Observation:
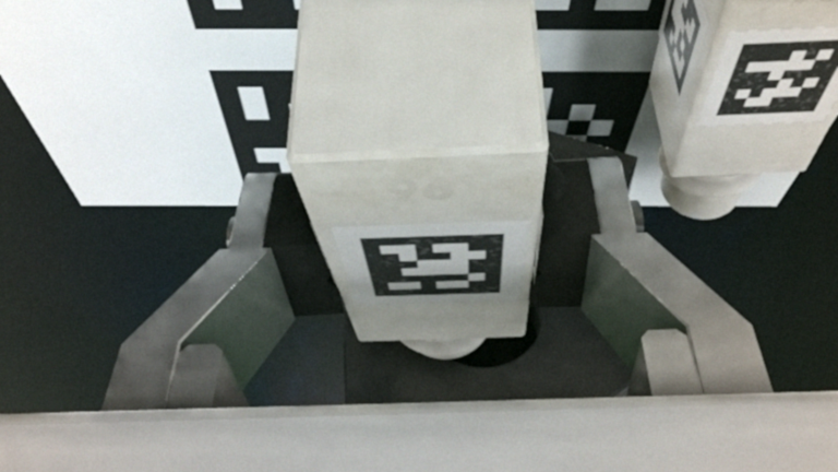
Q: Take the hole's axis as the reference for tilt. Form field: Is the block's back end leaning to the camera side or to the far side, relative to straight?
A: The back end leans 5° to the camera side.
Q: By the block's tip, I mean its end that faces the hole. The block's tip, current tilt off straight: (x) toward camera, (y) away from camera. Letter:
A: y
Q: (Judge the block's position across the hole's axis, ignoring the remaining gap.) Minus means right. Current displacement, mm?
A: 8 mm
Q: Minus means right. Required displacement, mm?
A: -8 mm
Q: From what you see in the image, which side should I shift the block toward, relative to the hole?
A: The right
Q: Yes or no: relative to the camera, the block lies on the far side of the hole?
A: No
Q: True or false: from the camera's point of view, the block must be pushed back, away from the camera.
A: True
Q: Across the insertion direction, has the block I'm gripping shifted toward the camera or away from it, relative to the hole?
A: It has shifted toward the camera.
